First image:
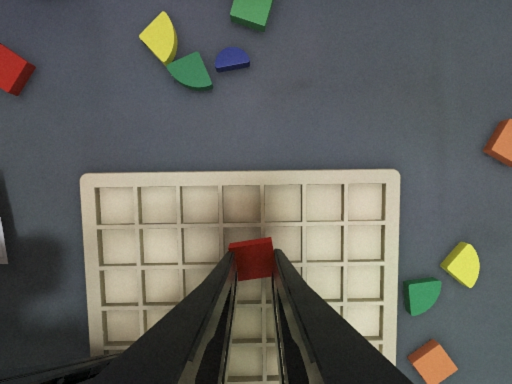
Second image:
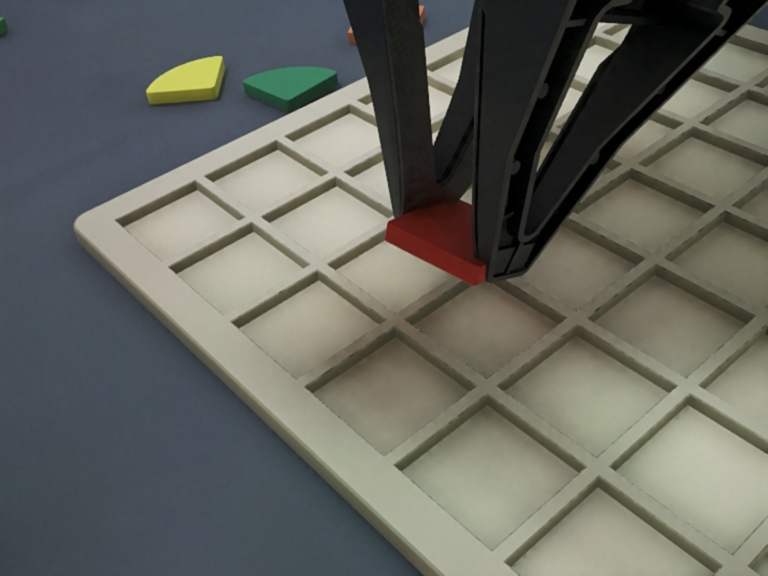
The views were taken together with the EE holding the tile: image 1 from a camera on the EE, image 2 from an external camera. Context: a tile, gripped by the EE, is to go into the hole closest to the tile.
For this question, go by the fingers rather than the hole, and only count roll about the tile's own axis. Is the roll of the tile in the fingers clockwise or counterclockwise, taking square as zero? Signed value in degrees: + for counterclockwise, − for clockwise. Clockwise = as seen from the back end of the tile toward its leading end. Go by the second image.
11

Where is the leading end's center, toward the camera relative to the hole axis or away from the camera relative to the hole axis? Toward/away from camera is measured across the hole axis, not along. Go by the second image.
away

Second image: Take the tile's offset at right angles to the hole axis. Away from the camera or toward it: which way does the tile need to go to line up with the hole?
toward

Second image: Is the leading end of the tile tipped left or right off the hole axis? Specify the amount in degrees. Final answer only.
left, 12°

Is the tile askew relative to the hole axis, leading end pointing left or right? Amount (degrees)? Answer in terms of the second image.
left, 12°

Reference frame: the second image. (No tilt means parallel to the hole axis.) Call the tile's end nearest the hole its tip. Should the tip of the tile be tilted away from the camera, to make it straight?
Yes

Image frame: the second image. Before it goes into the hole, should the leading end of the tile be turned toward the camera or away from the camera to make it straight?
away

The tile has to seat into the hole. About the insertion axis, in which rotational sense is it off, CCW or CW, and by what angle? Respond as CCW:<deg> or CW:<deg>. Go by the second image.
CCW:10

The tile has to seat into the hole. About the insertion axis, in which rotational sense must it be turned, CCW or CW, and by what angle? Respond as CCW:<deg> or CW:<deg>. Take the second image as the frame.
CW:10
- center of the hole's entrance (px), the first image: (242, 245)
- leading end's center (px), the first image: (253, 256)
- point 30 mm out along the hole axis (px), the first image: (237, 267)
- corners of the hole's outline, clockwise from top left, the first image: (223, 227), (260, 226), (261, 263), (224, 264)
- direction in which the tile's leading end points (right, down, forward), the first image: [0.00, -0.33, 0.94]
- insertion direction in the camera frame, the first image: [-0.01, -0.04, 1.00]
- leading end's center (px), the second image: (459, 247)
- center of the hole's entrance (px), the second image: (484, 318)
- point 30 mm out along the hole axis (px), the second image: (484, 215)
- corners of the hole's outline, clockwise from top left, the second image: (404, 319), (483, 266), (566, 318), (486, 378)
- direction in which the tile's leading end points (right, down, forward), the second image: [-0.15, 0.85, 0.50]
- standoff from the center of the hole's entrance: 16.3 mm
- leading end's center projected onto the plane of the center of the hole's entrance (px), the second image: (461, 300)
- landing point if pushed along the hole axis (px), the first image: (254, 246)

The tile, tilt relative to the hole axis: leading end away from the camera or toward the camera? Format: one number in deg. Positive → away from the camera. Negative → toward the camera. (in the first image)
-17
